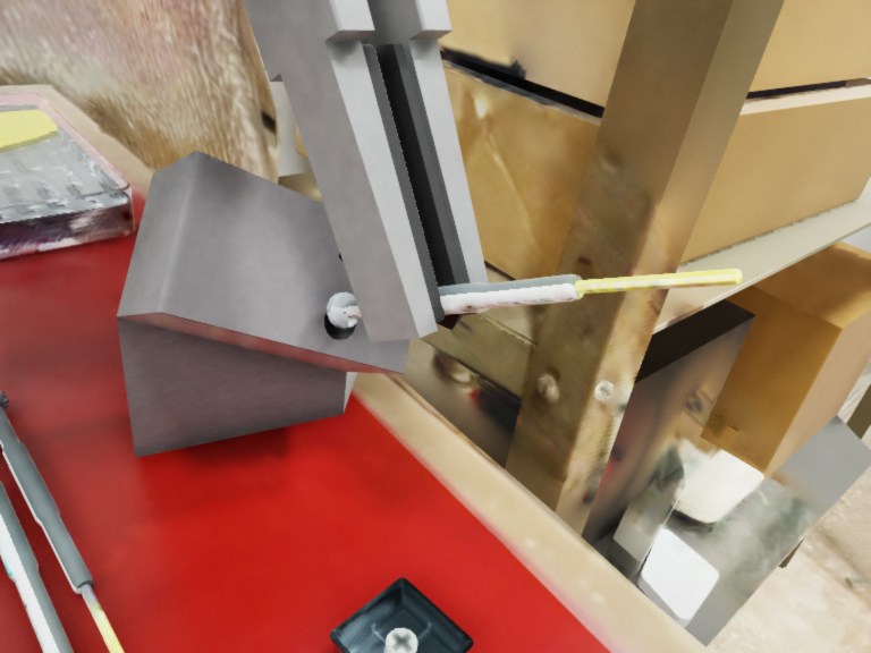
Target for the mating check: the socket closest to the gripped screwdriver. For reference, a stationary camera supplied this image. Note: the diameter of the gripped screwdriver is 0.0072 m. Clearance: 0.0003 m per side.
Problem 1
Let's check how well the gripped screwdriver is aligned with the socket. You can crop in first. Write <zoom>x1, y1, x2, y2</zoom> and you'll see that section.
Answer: <zoom>270, 260, 390, 380</zoom>
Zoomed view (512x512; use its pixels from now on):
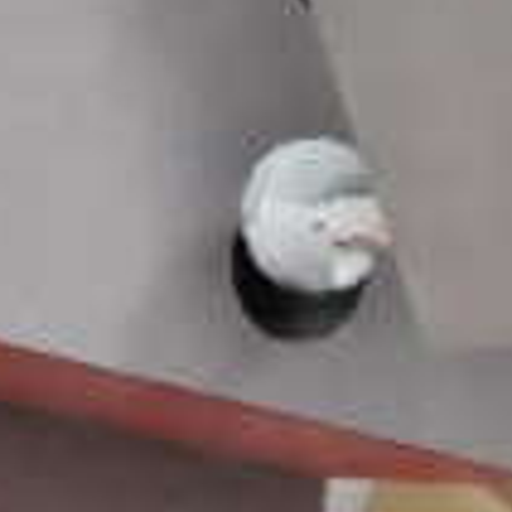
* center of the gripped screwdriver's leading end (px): (300, 217)
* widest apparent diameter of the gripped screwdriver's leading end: 150 px
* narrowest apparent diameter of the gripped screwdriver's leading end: 124 px
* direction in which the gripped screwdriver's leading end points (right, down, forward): [-0.67, 0.03, 0.74]
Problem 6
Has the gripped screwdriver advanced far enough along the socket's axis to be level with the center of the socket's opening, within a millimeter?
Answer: no
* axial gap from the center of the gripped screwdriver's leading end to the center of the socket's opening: 2.7 mm
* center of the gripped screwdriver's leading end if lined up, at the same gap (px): (331, 262)
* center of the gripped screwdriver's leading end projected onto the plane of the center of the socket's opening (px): (269, 219)
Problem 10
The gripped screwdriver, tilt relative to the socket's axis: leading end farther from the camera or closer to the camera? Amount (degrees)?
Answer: 1° closer
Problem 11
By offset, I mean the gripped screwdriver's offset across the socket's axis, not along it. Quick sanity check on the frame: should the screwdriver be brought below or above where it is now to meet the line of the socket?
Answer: Below
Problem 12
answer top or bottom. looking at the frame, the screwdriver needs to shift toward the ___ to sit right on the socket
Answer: bottom
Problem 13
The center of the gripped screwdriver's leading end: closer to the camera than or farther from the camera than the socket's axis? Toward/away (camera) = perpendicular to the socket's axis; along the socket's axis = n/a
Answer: closer
